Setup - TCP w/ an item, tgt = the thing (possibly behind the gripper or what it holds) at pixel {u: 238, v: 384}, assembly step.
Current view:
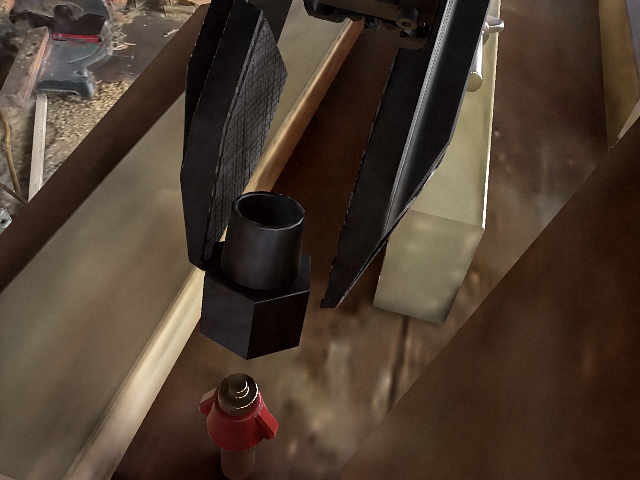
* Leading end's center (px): (251,322)
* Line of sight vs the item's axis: 49°
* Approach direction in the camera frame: [-0.10, 0.70, 0.71]
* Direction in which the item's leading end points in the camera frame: [-0.18, 0.83, 0.53]
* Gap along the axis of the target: 31.8 mm
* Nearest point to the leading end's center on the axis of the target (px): (238,312)
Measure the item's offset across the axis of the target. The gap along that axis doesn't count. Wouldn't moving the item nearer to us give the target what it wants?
No
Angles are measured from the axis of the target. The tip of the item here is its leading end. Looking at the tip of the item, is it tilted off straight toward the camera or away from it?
Toward
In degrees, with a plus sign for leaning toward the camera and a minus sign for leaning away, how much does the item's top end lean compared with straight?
-13°
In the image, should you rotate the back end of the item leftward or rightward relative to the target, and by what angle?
Leftward, 5°
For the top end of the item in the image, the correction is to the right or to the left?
left
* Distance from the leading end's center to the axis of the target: 4.0 mm
